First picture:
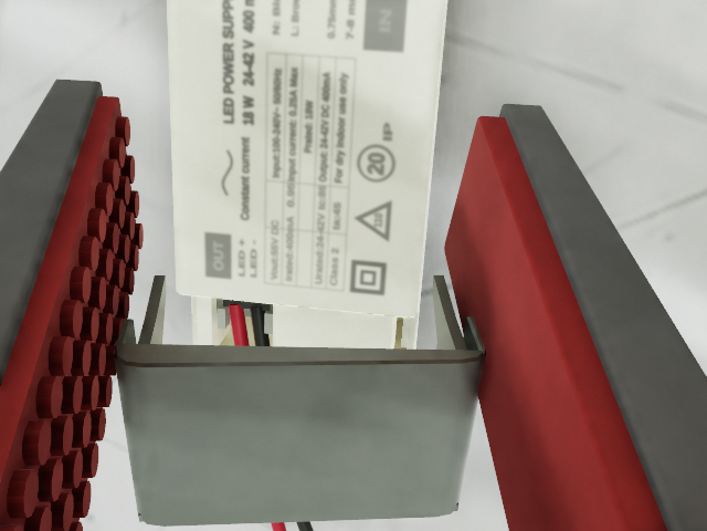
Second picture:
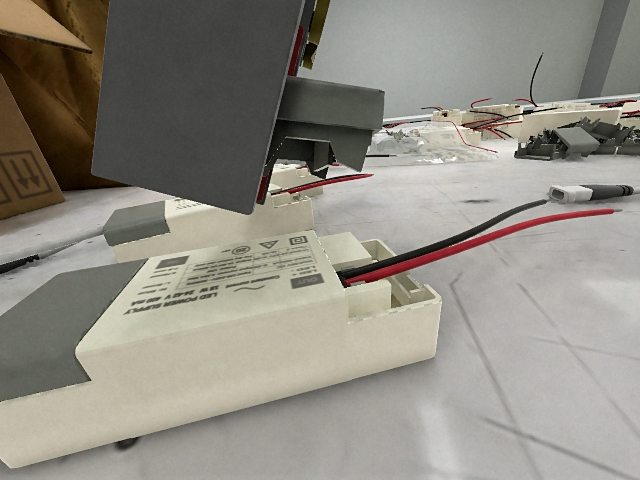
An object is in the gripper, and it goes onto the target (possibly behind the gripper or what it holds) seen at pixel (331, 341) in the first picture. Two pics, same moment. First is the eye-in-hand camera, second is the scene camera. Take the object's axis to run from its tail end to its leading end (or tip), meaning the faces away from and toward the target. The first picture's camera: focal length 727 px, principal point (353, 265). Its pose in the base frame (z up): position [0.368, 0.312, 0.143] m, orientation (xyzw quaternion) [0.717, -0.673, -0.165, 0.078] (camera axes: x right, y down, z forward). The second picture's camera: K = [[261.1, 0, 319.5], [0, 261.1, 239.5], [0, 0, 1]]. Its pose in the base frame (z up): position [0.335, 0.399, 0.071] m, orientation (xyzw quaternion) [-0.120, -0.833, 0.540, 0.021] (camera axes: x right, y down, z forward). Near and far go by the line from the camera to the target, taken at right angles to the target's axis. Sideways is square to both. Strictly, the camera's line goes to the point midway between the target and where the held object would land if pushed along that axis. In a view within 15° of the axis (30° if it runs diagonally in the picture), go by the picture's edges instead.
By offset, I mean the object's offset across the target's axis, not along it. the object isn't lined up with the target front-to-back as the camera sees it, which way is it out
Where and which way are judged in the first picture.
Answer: forward, toward the camera
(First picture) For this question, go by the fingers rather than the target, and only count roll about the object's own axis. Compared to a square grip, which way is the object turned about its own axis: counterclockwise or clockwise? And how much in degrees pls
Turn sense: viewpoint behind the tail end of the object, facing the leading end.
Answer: counterclockwise, 2°
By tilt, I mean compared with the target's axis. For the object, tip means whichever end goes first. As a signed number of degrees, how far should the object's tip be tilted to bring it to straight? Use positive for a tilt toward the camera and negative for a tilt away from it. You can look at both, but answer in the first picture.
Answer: -7°
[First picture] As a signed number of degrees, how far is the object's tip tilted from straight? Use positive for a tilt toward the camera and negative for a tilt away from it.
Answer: +7°
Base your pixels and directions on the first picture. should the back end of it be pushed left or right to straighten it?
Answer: left
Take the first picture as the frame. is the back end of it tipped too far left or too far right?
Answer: right
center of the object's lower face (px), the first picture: (300, 345)
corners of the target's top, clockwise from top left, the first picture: (272, 299), (394, 310), (389, 381), (272, 369)
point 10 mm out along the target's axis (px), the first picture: (321, 369)
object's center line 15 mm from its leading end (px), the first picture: (303, 427)
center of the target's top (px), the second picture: (340, 245)
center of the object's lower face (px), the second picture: (299, 176)
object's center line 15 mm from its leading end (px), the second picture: (302, 117)
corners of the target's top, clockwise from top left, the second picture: (314, 237), (350, 231), (373, 256), (329, 264)
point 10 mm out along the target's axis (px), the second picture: (338, 215)
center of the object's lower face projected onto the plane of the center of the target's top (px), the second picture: (309, 252)
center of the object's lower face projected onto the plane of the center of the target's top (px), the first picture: (329, 282)
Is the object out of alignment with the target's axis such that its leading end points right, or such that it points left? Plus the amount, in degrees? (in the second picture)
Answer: left, 9°
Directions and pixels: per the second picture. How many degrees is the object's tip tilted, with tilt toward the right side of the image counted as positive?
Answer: -9°
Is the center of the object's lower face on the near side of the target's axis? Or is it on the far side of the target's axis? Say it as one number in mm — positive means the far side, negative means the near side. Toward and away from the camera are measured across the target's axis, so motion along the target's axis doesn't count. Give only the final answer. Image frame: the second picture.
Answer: -2.7
